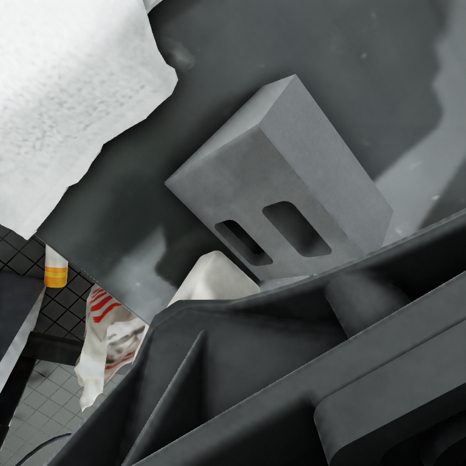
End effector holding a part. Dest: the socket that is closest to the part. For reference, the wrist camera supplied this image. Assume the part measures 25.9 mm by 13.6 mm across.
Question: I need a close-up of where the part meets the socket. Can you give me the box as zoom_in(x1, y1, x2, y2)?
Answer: zoom_in(160, 190, 310, 340)
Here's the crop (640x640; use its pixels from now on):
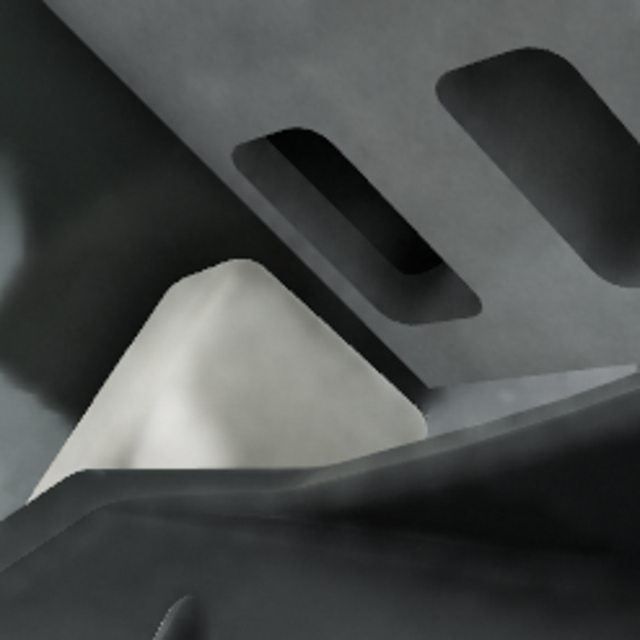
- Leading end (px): (311, 342)
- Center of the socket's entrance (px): (356, 231)
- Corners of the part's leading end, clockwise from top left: (181, 270), (251, 242), (442, 415), (363, 430)
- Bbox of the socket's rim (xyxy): [219, 119, 494, 329]
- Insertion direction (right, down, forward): [0.46, -0.72, 0.52]
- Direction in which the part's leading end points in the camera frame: [0.46, -0.72, 0.52]
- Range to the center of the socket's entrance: 14.9 cm
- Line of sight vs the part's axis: 63°
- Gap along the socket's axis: 11.5 mm
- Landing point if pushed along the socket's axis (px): (366, 249)

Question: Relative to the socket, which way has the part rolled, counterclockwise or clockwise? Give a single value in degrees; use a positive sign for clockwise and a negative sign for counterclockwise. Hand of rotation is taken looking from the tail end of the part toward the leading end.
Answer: -5

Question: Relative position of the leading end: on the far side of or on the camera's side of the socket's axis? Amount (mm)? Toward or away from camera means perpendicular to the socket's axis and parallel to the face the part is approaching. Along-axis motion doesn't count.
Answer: 1.9 mm to the far side

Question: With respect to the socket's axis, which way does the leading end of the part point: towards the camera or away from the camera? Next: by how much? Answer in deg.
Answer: 0°
